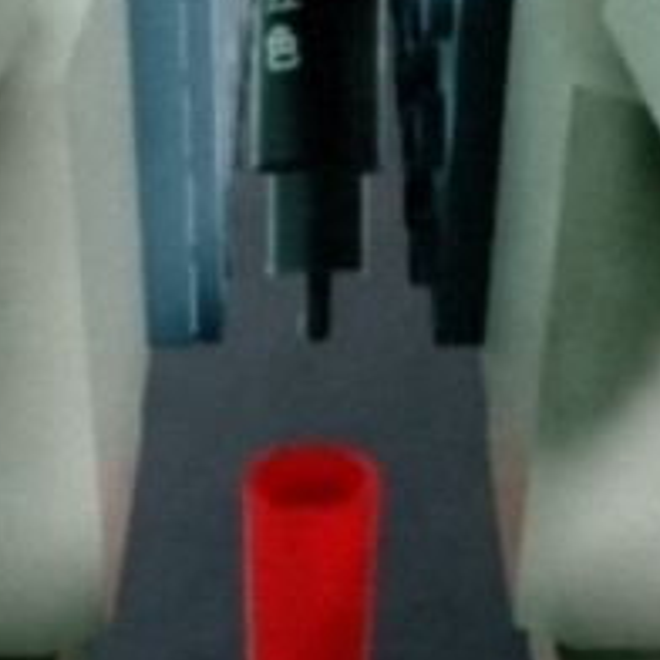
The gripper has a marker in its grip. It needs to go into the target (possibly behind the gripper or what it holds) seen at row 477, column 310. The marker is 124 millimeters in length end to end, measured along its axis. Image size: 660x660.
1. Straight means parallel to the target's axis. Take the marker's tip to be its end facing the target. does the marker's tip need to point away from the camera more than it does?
yes

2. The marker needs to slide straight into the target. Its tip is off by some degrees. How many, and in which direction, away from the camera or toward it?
24.6 degrees, toward the camera.

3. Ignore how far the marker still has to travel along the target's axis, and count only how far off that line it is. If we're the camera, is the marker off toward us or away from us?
toward us
